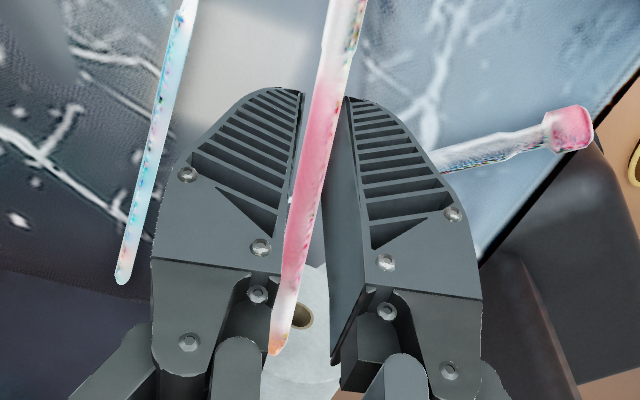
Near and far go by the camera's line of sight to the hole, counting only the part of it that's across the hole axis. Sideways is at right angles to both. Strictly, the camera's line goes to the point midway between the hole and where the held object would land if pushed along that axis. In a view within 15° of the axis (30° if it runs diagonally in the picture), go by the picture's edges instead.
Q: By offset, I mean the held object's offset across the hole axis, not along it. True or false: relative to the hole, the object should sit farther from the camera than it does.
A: True
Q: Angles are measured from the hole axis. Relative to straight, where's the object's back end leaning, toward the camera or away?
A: It's leaning away from the camera.
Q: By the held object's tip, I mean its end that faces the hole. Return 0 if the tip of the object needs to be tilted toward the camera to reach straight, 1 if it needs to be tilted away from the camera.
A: 1
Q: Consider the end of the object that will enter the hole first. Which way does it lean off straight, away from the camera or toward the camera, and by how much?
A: Toward the camera, 5.5°
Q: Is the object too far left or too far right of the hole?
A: left
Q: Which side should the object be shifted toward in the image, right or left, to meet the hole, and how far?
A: Right, 1.3 mm
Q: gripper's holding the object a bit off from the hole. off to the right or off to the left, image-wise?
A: to the left
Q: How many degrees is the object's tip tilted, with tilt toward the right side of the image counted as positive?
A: 12.5°
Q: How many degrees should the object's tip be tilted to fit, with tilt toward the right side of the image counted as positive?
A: -12.5°
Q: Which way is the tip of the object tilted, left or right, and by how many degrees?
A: Right, 12.5 degrees
